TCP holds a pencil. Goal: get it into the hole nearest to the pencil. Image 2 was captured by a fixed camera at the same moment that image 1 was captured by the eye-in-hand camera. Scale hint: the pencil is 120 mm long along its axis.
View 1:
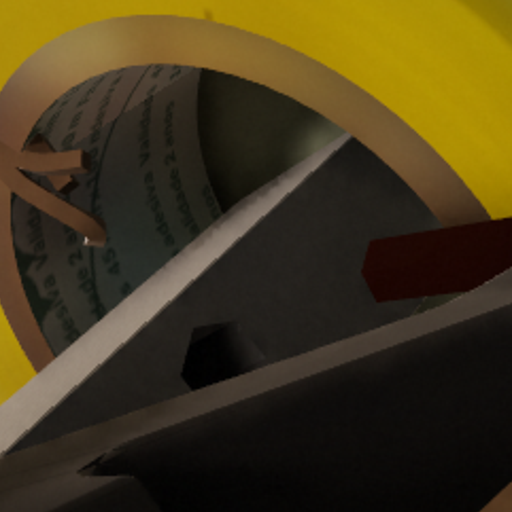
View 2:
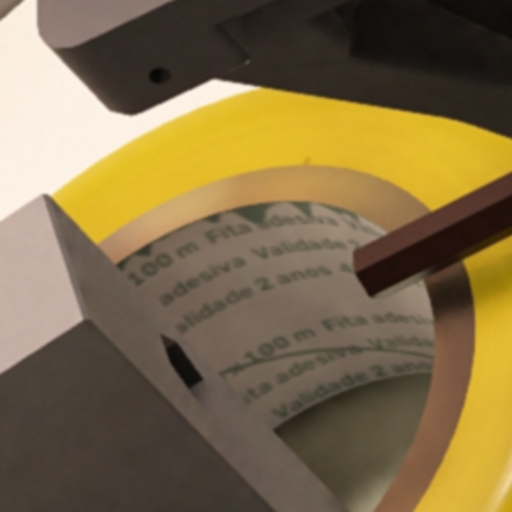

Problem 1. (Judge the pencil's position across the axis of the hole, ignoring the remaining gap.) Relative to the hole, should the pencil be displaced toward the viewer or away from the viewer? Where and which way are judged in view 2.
Toward the viewer

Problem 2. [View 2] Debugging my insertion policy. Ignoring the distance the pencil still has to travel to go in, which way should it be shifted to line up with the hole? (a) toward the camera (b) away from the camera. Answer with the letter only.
a

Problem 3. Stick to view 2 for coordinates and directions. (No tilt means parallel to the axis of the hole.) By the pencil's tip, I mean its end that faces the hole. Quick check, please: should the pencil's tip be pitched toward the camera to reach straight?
Yes

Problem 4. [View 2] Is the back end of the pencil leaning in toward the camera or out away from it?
toward

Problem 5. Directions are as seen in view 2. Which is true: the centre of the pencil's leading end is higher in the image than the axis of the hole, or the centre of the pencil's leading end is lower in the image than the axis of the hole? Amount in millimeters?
Lower, 2 mm

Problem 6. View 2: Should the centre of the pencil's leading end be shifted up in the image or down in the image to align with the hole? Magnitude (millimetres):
Up, 2 mm
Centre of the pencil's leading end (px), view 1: [384, 270]
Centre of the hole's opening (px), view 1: [224, 366]
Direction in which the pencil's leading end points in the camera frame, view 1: [-0.80, 0.18, 0.57]
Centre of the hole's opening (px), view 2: [187, 371]
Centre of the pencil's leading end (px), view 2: [367, 275]
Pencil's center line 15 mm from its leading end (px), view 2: [463, 227]
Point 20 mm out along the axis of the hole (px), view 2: [313, 290]
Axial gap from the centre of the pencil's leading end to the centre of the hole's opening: 27 mm
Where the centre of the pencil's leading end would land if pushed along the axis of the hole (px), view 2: [199, 382]
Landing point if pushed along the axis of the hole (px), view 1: [238, 344]
